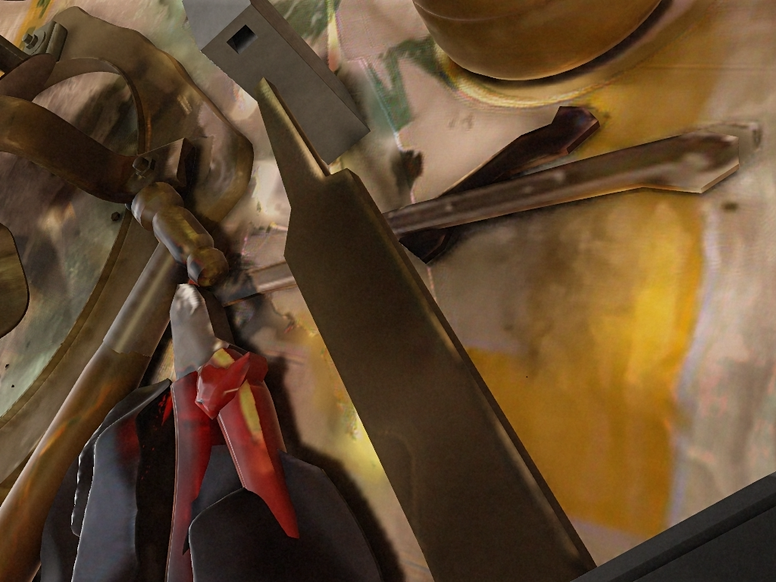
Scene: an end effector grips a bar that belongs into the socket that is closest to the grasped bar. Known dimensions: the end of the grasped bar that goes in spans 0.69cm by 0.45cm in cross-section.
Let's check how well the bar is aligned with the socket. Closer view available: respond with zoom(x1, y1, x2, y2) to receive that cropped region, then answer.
zoom(180, 0, 340, 160)
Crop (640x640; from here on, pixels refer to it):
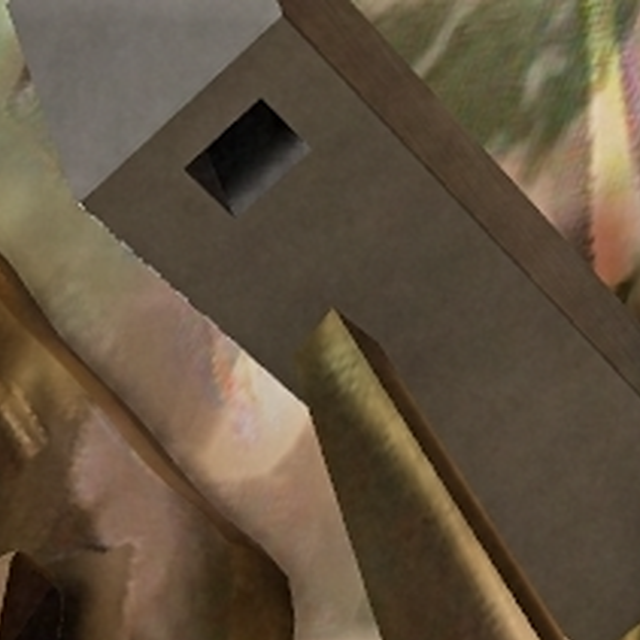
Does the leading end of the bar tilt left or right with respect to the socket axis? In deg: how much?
Left, 1°
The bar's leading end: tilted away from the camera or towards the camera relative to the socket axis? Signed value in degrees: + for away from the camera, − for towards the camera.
1
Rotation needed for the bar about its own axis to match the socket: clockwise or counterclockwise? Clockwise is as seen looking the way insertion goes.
Clockwise
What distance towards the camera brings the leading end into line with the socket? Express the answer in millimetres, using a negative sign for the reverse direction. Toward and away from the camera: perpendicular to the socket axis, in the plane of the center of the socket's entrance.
4.7
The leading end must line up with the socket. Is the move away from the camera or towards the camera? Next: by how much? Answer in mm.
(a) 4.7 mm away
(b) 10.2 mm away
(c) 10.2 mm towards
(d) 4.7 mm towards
d
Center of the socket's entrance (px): (247, 159)
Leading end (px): (334, 348)
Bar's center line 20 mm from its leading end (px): (408, 508)
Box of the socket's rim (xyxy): [182, 97, 312, 219]
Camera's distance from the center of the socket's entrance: 20.5 cm
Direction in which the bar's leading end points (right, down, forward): [-0.37, -0.73, 0.57]
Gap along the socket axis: 18.9 mm
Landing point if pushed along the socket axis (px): (274, 211)
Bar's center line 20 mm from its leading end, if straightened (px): (406, 512)
